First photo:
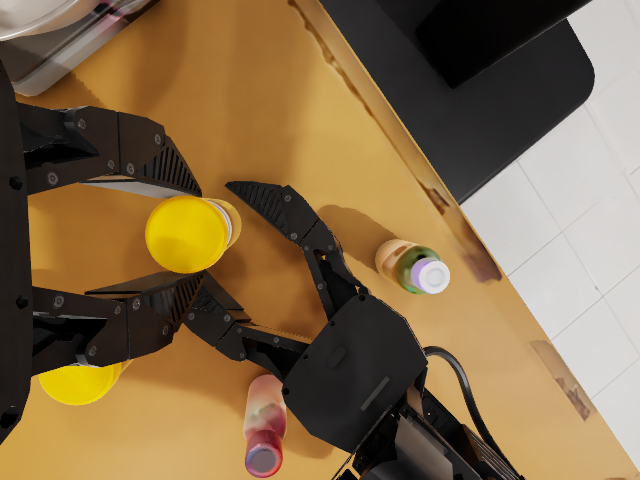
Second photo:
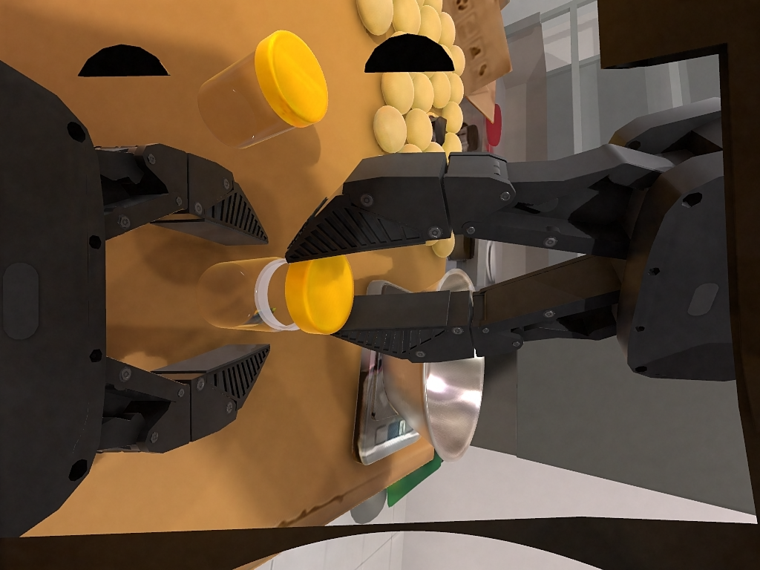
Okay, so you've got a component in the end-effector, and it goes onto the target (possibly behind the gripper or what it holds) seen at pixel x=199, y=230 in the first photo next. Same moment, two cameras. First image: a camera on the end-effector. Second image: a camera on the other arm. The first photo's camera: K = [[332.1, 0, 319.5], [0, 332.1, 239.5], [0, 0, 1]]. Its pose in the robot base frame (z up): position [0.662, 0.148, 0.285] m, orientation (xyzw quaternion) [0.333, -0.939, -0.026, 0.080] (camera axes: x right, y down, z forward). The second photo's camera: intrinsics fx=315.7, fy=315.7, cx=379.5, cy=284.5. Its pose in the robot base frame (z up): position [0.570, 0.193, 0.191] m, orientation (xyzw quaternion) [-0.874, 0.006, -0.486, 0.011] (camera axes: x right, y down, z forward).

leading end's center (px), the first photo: (191, 234)
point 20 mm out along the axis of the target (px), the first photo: (191, 232)
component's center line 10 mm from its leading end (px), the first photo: (185, 234)
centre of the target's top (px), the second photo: (294, 294)
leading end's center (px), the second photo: (313, 289)
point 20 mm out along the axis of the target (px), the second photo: (322, 293)
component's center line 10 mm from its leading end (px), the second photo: (329, 289)
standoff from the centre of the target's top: 14 mm
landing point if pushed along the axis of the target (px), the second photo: (294, 289)
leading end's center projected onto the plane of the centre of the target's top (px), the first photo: (196, 232)

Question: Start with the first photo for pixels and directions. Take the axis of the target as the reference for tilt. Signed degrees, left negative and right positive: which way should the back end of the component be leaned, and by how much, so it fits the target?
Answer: +4°

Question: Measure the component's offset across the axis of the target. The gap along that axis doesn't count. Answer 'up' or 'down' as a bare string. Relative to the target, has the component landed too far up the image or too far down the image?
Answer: down

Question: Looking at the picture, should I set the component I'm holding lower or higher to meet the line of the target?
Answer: higher

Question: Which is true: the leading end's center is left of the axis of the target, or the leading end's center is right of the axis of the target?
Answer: left

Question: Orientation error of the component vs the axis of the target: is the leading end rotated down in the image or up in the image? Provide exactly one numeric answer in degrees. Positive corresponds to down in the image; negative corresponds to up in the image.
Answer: +5

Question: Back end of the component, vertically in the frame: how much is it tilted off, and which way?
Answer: 5°, up

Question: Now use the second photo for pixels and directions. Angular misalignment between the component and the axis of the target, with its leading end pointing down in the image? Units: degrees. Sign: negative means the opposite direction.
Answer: -1
